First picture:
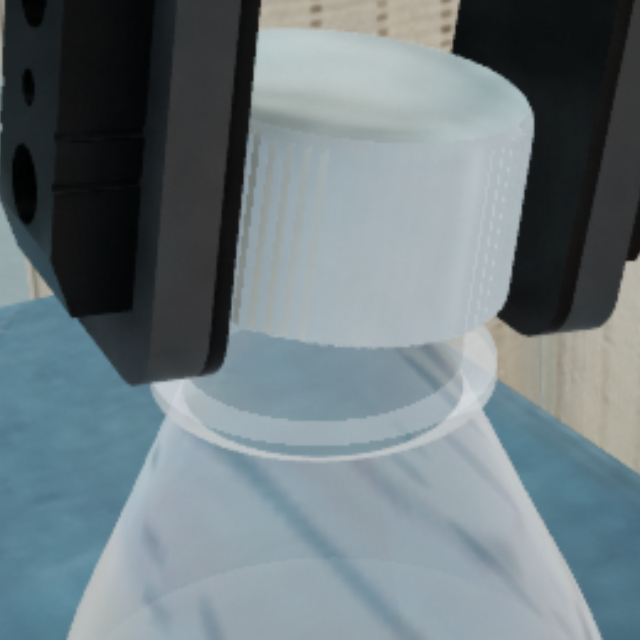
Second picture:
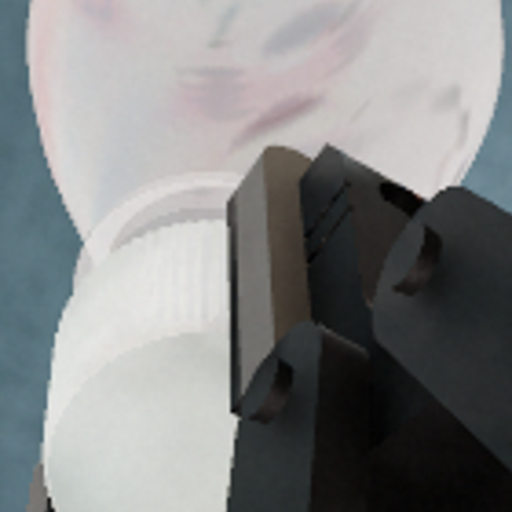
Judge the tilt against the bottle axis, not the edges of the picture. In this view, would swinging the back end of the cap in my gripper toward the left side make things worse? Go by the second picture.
No
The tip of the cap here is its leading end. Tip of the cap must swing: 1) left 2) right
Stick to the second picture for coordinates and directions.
2
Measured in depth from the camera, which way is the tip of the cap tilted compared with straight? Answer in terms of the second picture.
Away from the camera
